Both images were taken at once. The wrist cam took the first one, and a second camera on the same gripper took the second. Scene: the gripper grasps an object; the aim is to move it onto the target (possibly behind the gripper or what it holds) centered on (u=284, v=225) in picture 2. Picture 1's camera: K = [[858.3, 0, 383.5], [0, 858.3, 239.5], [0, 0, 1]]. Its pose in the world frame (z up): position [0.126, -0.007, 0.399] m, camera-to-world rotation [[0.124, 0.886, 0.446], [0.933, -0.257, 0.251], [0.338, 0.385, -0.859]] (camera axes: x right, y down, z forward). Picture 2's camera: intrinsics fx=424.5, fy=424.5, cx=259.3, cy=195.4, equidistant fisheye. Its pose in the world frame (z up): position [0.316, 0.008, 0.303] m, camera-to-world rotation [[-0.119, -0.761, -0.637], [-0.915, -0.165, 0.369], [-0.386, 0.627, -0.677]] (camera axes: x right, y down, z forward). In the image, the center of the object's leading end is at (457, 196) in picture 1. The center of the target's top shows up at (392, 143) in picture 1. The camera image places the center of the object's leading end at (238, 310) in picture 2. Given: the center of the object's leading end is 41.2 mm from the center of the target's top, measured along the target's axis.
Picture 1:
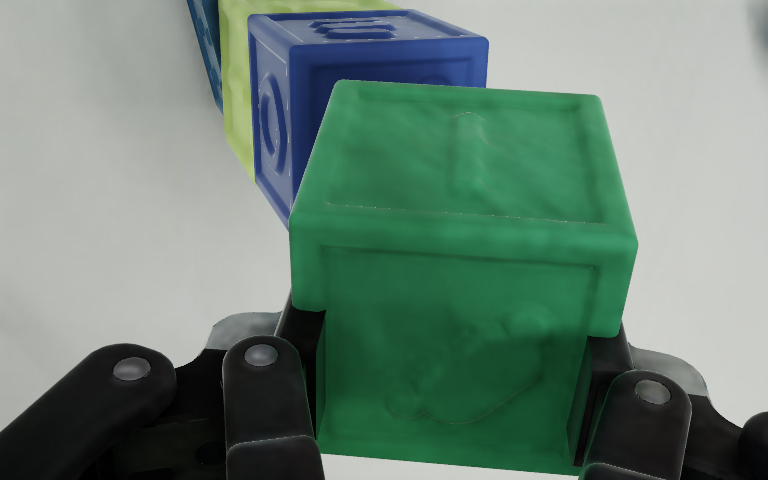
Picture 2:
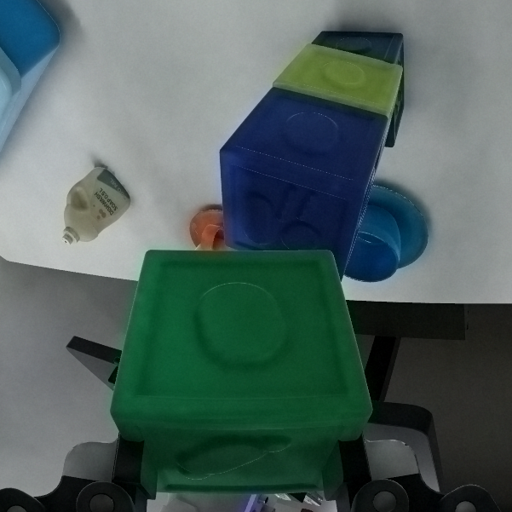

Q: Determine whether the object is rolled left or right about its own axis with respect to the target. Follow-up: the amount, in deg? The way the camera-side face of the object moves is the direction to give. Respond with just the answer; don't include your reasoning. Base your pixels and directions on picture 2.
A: 1 degree left

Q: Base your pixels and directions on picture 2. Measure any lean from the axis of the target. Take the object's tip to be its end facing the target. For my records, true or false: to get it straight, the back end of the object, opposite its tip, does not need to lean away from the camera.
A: False

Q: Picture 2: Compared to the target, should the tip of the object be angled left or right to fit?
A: Right.
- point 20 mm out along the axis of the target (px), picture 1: (421, 167)
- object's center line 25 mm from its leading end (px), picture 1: (454, 262)
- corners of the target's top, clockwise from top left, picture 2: (218, 152), (365, 195), (339, 287), (223, 247)
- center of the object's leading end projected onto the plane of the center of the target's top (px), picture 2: (283, 225)
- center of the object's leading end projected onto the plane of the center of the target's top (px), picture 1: (393, 143)
